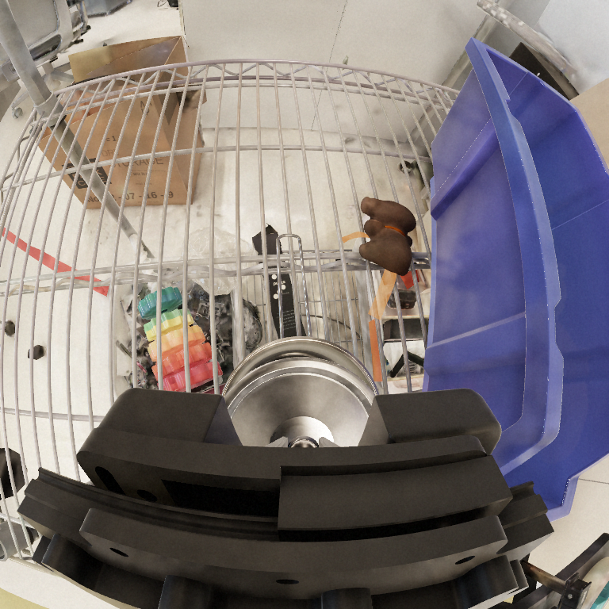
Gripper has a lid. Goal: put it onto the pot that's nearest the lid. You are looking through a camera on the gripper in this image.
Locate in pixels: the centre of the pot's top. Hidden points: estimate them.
(303, 419)

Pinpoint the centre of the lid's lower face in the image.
(300, 444)

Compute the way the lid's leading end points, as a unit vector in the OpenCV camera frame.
[-0.12, 0.13, 0.98]

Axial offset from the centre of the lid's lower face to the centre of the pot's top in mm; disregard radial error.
Can't tell exactly from nearly end-on: probably 0 to 14 mm. A look from the side would settle it.

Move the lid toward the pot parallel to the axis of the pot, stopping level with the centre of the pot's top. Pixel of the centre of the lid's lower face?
(298, 441)

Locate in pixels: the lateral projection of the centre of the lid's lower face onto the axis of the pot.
(306, 421)

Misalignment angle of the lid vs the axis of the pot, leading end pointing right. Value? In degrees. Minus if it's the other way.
2

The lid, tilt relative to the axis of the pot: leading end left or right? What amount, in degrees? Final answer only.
right, 2°

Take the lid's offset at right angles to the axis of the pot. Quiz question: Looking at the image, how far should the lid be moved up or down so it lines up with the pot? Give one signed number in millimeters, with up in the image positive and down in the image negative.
+13.3 mm

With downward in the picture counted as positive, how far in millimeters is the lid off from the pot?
+13.3 mm

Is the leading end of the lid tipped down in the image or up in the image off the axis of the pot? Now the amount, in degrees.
up, 6°

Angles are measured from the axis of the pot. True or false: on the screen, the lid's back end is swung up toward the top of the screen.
False
